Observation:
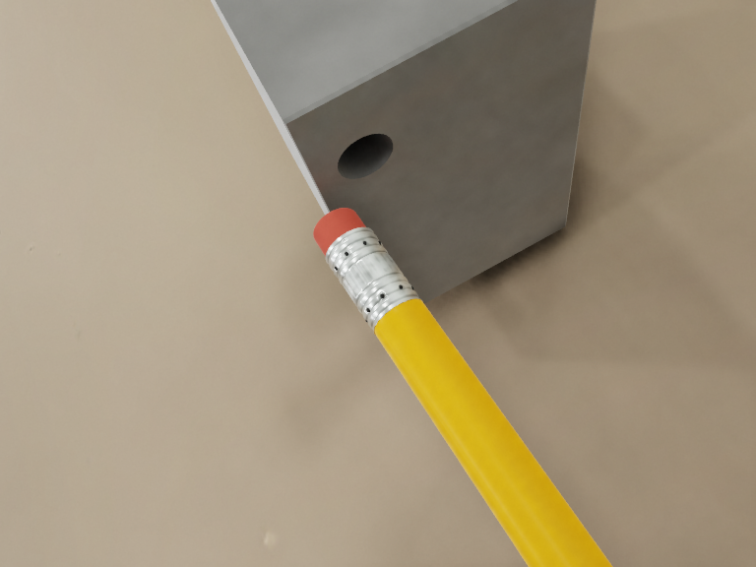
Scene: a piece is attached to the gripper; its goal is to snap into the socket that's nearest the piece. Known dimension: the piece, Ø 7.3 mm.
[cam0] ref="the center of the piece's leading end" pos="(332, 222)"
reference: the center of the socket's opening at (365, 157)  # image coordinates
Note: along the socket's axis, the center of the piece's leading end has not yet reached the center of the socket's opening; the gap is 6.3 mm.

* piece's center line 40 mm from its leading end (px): (510, 481)
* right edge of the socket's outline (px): (392, 141)
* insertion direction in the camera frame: [-0.44, -0.78, 0.43]
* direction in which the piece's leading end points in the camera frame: [-0.51, -0.74, 0.43]
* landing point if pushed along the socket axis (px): (314, 188)
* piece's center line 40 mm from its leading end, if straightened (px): (485, 497)

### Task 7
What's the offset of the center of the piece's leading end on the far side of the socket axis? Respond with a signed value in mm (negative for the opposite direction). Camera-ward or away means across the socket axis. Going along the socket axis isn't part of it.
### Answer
0

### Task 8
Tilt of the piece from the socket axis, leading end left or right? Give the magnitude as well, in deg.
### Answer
left, 5°
